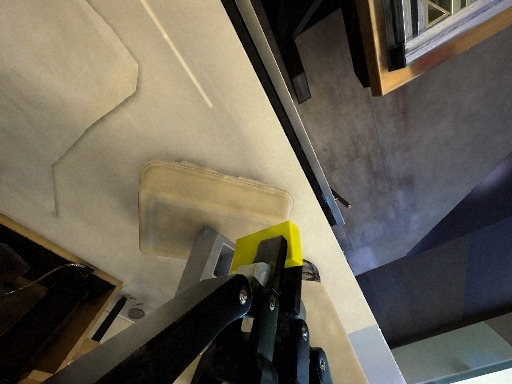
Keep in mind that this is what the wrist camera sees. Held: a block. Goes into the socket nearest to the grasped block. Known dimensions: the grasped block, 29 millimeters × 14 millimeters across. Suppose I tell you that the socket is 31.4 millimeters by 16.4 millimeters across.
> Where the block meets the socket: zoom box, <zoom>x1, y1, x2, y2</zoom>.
<zoom>190, 190, 330, 330</zoom>
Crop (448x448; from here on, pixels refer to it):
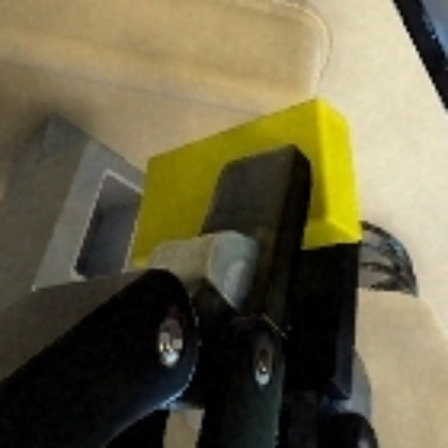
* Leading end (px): (156, 215)
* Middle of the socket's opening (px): (111, 229)
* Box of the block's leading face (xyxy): [128, 157, 179, 278]
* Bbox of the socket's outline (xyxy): [72, 172, 143, 293]
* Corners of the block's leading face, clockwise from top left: (146, 157), (179, 174), (167, 278), (128, 263)
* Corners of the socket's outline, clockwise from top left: (106, 172), (143, 195), (116, 293), (72, 271)
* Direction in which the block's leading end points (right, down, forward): [-0.75, 0.40, 0.52]
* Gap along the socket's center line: 26 mm
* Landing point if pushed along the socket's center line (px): (100, 234)
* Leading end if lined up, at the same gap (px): (166, 210)

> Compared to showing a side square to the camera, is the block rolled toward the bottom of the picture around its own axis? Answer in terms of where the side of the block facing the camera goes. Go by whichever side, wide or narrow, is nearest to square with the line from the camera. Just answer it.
No

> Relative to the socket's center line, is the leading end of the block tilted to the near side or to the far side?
Near side

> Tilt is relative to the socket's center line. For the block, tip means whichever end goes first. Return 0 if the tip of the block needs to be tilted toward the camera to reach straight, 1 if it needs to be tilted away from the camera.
1

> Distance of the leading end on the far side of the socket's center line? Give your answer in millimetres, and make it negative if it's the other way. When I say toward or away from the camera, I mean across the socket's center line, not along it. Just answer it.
-4

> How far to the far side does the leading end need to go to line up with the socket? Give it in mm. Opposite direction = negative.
4

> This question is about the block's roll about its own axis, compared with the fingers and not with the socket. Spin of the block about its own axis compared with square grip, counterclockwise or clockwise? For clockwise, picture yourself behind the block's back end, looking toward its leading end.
Counterclockwise

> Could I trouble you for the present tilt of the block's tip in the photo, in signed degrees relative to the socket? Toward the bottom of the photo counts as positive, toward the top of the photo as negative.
-2.5°
